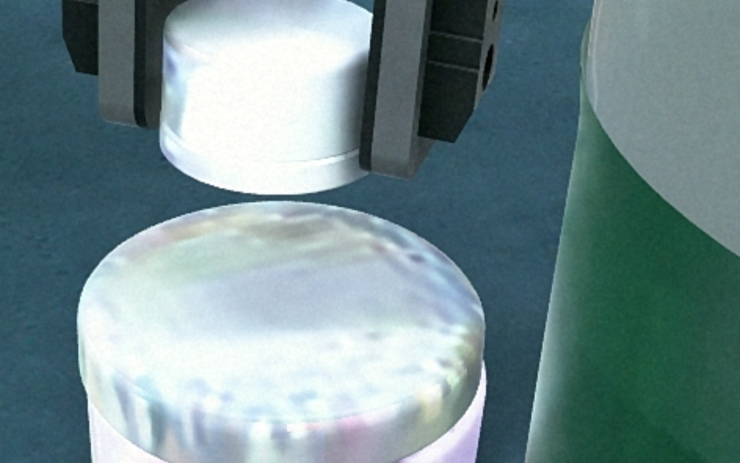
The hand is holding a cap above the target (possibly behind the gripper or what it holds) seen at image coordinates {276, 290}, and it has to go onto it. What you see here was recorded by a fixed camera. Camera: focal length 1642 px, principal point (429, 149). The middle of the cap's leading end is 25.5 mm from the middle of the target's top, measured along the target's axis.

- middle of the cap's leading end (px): (270, 151)
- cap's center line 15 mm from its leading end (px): (276, 49)
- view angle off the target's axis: 57°
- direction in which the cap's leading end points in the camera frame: [-0.09, 0.91, 0.39]
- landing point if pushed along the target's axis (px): (265, 305)
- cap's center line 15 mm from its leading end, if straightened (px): (273, 52)
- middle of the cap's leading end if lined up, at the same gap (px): (282, 138)
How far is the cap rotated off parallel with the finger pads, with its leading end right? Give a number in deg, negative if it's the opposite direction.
+1
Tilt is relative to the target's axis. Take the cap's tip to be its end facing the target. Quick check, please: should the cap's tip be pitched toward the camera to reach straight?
No
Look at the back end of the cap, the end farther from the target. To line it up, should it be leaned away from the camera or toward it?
Toward it
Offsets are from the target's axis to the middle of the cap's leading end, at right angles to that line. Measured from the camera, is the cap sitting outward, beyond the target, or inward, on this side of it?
Inward
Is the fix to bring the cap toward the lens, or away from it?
Away from the lens, 3.9 mm.
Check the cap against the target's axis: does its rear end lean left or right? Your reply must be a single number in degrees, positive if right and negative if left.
+1
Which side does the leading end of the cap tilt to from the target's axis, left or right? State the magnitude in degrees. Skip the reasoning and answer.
left, 1°
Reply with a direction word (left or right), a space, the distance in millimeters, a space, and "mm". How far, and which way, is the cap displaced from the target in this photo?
left 1.6 mm
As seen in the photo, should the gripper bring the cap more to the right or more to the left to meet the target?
It should bring it more to the right.
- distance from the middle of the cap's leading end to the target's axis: 4.2 mm
